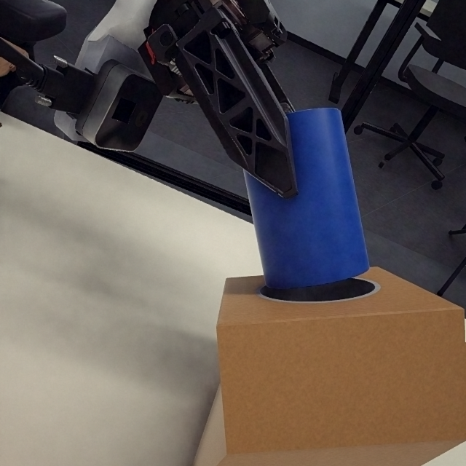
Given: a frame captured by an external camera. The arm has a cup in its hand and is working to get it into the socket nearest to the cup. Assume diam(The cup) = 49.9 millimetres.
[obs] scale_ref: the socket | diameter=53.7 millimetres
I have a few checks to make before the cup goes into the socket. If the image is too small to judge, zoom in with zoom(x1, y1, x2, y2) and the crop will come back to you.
zoom(180, 100, 420, 340)
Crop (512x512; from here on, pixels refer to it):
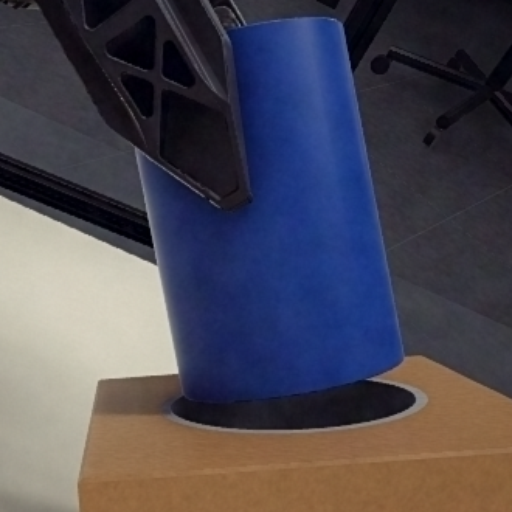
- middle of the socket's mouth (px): (290, 400)
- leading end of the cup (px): (291, 375)
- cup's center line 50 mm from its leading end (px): (249, 158)
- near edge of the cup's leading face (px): (292, 396)
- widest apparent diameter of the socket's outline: 245 px
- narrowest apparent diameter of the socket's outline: 52 px
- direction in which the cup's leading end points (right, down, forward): [0.19, 0.98, 0.03]
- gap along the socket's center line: 5.1 mm
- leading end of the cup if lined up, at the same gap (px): (288, 377)
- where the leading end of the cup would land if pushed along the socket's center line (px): (292, 397)
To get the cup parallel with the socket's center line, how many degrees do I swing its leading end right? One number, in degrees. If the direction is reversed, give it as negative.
-7
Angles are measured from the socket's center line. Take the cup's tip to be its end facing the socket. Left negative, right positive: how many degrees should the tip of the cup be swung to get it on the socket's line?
-7°
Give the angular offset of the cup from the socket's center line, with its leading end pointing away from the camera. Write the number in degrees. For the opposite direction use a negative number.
-1
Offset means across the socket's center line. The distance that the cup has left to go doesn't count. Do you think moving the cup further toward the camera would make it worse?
No
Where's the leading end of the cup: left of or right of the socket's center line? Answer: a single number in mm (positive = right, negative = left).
0.6
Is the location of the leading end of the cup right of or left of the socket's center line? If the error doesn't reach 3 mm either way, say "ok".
ok
